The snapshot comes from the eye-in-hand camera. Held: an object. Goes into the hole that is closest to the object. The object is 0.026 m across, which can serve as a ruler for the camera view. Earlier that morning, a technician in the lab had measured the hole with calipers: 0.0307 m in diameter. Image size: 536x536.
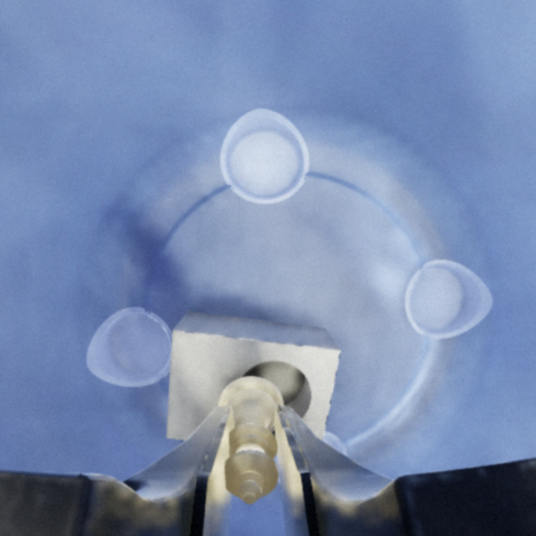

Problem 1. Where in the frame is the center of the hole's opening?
(273, 397)
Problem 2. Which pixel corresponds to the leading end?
(251, 406)
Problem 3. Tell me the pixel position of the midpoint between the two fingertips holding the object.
(249, 402)
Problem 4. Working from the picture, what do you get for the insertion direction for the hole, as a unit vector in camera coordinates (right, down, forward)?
[0.01, -0.27, 0.96]
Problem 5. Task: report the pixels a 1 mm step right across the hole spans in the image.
2.5
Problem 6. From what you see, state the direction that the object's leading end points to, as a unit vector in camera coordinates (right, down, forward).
[0.01, -0.29, 0.96]
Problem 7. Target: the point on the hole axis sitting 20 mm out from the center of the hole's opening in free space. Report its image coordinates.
(275, 418)
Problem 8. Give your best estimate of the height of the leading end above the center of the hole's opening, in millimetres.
3.6 mm
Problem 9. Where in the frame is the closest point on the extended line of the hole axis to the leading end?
(274, 400)
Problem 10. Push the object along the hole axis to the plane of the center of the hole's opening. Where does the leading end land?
(251, 402)
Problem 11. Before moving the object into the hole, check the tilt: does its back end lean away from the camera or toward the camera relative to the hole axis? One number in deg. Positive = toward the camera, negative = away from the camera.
-0.9
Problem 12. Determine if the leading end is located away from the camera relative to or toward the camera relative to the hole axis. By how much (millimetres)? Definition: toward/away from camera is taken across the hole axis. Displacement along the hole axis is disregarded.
away, 2.0 mm
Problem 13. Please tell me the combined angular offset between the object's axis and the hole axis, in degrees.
0.9°
